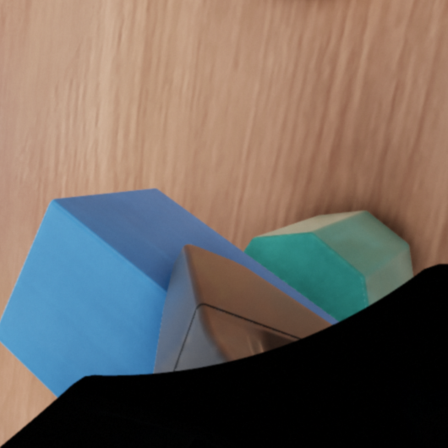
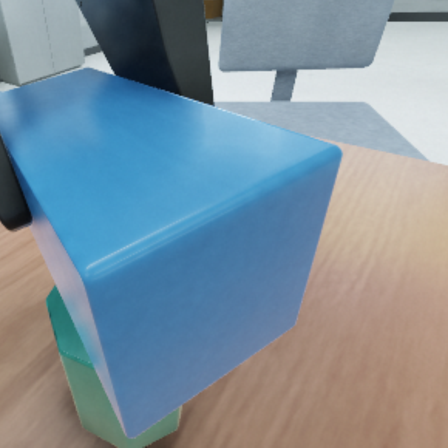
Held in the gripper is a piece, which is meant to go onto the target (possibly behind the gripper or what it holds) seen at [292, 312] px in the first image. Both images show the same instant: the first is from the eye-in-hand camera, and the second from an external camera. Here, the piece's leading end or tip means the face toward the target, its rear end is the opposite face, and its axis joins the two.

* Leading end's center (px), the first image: (238, 330)
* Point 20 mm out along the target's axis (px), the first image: (249, 340)
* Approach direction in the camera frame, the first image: [0.49, -0.11, 0.86]
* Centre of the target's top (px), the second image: (117, 296)
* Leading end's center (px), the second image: (112, 243)
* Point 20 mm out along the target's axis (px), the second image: (111, 238)
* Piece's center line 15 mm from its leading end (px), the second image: (101, 184)
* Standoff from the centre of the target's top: 21.1 mm
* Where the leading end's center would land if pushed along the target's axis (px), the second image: (119, 306)
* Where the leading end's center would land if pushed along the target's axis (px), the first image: (285, 302)

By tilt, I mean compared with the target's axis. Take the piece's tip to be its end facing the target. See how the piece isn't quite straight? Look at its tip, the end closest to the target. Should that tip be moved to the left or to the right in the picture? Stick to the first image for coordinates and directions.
Right

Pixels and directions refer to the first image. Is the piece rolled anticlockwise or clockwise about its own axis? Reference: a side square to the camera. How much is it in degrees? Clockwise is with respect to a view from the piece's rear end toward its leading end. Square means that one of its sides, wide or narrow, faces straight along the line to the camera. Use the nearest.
24° anticlockwise

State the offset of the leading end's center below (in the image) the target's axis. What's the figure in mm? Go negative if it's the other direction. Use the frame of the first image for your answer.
-2.0

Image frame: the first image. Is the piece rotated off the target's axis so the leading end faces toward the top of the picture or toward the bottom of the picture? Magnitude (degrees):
2° down
